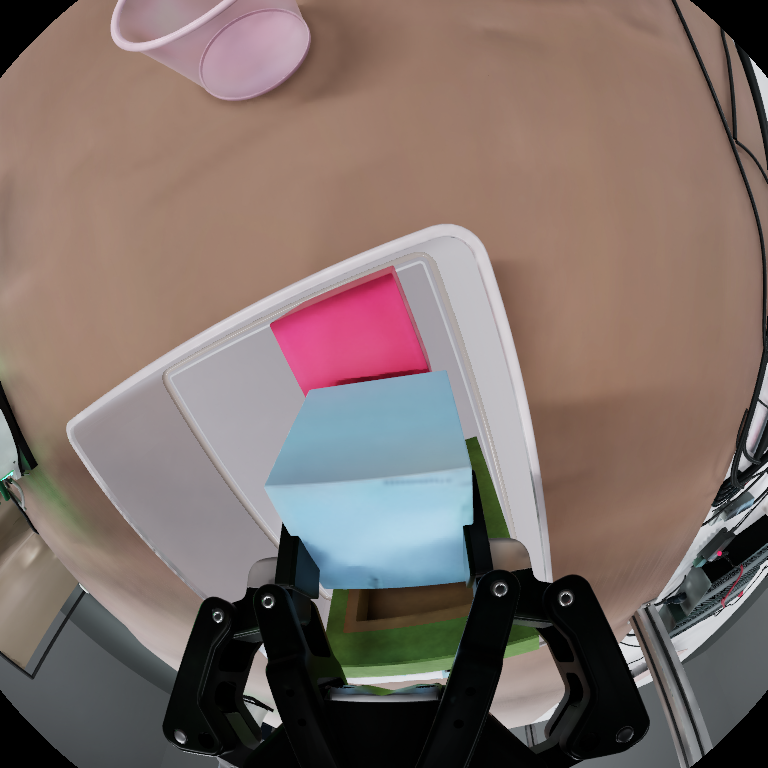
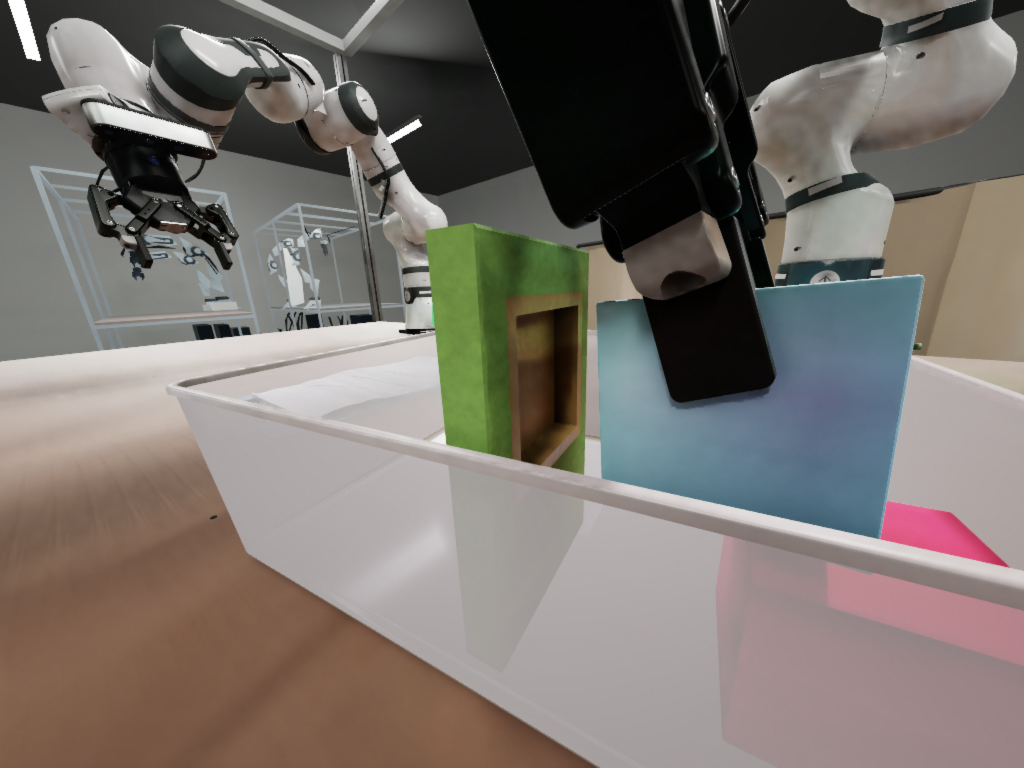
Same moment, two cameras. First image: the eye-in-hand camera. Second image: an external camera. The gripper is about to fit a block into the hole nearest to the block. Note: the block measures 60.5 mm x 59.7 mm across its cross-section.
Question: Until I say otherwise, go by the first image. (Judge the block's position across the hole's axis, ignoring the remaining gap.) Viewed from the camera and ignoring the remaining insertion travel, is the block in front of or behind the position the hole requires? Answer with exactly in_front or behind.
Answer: in_front
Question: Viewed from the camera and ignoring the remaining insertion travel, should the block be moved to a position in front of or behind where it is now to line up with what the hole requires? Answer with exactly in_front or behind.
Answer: behind
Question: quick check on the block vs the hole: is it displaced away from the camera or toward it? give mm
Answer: toward the camera, 4.2 mm
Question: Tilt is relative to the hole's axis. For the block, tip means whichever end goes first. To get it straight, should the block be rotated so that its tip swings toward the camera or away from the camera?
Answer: Toward the camera
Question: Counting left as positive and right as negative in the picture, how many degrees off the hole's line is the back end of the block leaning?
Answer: -8°
